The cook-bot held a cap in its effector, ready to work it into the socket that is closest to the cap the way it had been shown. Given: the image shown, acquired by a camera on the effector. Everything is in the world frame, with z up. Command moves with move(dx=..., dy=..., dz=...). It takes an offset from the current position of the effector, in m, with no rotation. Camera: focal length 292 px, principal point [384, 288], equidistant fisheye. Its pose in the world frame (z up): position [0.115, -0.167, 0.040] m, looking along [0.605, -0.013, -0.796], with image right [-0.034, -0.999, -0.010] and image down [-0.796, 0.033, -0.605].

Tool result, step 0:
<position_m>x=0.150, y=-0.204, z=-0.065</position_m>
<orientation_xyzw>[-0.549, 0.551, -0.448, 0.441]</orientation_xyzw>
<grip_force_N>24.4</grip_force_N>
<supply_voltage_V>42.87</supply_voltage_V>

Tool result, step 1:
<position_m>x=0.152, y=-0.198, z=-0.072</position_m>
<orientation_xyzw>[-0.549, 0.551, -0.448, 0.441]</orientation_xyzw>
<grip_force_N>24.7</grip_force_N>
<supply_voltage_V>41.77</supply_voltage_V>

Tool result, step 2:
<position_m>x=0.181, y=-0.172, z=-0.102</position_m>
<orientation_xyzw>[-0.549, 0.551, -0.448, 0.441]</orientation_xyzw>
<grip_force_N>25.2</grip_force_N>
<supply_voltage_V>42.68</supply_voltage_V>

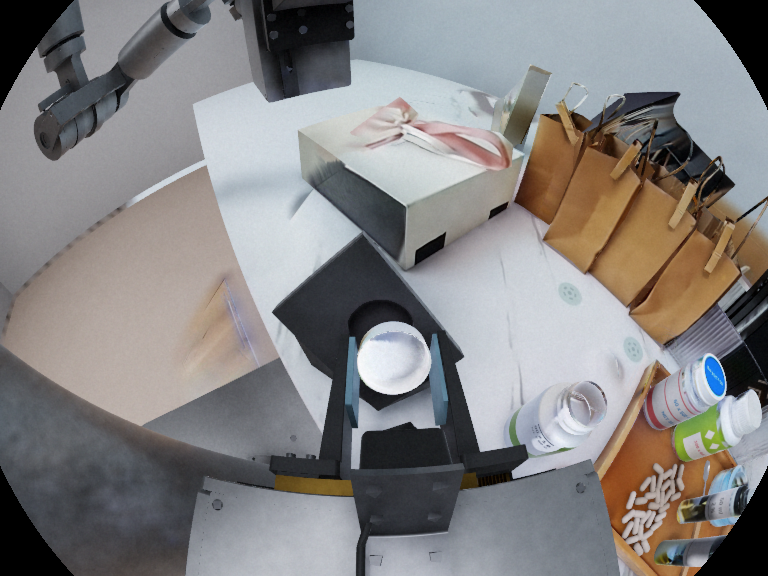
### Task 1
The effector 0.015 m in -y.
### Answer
move(dx=0.000, dy=-0.015, dz=0.000)
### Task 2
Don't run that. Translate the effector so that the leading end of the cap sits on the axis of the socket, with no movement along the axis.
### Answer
move(dx=0.003, dy=0.006, dz=0.005)
